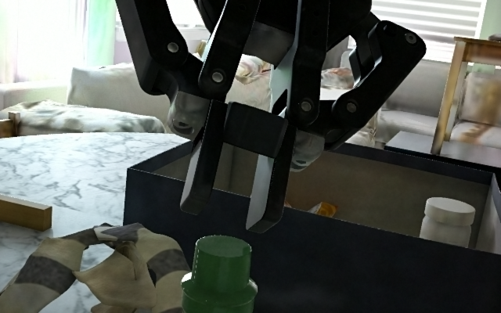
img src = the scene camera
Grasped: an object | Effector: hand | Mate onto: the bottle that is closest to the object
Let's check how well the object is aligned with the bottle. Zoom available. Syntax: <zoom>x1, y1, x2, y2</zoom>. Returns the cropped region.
<zoom>100, 70, 310, 280</zoom>
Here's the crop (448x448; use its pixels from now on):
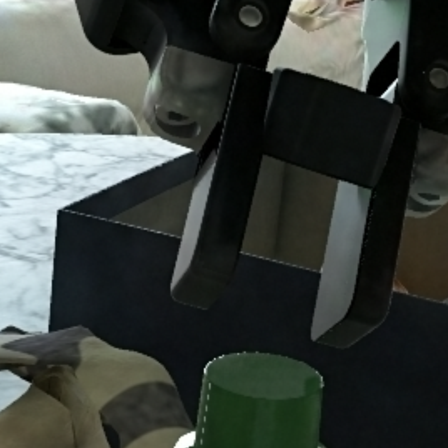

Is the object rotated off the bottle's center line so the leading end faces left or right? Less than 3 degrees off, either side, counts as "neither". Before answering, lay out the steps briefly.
Leading end at [312, 170]
10 mm back along its center line: [331, 114]
If it were straight, that would be at [319, 112]
The difference has a component of 12.1 px right
At about 5.95 px/mm, that's 12.1 / 5.95 = 2.0 mm
Its back end leans asin(2.0 / 10) = 12° that way, so its leading end points left
So: left

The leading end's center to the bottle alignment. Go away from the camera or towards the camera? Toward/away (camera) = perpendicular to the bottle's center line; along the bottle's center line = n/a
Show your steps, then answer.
Leading end at [312, 170], bottle at [263, 375]
Gap along the axis ≈ 33.8 mm
Pushed straight on, it lands at [290, 355]
Its miss has a component of 22.1 px away from the camera
Scale that way ≈ 2.21 px/mm
Offset = 22.1 / 2.21 = 10.0 mm
So: towards

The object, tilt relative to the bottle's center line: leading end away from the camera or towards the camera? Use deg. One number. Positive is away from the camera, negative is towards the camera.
-12

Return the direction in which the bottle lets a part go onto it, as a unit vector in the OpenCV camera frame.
[-0.12, 0.96, 0.24]

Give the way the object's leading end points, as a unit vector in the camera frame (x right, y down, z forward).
[-0.32, 0.95, 0.02]
